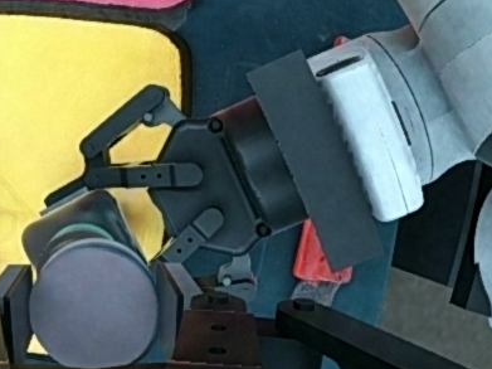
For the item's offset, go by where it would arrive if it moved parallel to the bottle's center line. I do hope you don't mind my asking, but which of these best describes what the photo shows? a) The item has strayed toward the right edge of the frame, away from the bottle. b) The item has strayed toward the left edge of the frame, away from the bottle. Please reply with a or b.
a
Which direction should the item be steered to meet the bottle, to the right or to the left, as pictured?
It should be steered to the left.
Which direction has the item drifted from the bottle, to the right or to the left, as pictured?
It has drifted to the right.
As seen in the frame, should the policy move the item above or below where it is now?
Below
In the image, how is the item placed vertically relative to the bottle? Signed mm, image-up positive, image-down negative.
+1.8 mm
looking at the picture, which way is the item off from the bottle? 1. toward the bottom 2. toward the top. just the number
2
